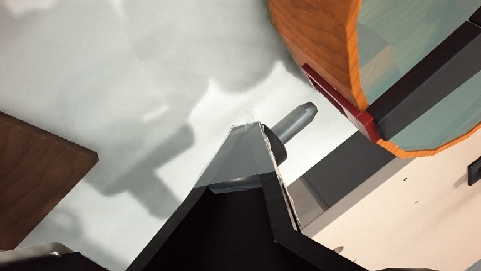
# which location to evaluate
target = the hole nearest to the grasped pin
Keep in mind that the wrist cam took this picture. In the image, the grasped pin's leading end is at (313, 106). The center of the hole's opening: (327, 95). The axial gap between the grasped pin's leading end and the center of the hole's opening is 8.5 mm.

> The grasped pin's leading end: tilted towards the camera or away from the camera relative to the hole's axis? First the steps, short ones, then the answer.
If it were straight, the grasped pin would be seen about 86° from end-on
It's seen about 68° from end-on
Its rear end leans 86 - 68 = 18° towards the camera, so its leading end points away from the camera
Final answer: away
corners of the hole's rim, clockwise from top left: (307, 74), (340, 105), (347, 118), (315, 86)
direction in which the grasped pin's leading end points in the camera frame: [0.76, -0.62, 0.19]
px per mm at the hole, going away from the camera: 0.3
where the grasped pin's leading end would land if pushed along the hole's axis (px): (330, 92)
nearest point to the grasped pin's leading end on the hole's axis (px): (311, 108)
